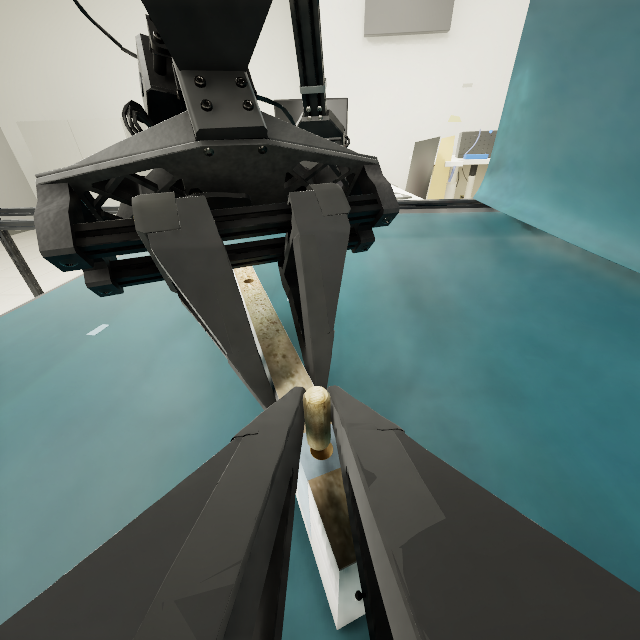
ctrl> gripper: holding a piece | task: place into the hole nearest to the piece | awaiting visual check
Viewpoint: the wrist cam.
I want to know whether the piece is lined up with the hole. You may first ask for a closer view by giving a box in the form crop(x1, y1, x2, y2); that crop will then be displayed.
crop(220, 370, 360, 510)
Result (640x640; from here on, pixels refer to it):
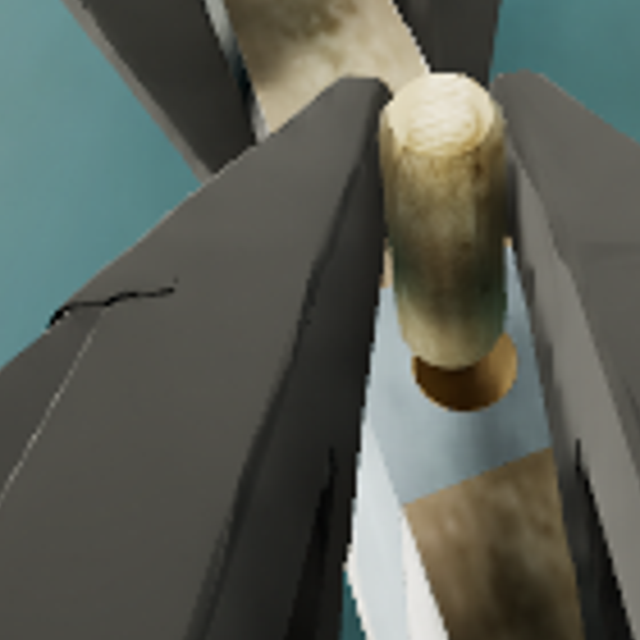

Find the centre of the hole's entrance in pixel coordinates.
(464, 361)

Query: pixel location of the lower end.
(452, 326)

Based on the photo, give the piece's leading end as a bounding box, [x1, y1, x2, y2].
[398, 276, 506, 378]

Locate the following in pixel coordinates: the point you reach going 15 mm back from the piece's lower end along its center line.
(446, 206)

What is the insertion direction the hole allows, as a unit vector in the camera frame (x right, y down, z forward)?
[0.03, 0.85, 0.52]

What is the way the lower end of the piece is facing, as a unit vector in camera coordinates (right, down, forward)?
[0.03, 0.79, 0.61]

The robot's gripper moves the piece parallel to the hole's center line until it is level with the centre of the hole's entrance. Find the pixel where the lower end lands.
(454, 366)

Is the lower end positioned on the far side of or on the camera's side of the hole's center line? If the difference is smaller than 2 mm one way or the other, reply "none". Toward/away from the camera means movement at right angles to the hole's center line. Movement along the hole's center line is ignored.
none

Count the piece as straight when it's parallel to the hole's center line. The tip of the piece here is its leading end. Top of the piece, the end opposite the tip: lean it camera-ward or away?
Away

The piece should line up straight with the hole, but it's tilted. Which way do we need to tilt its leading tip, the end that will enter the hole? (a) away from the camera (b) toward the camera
b
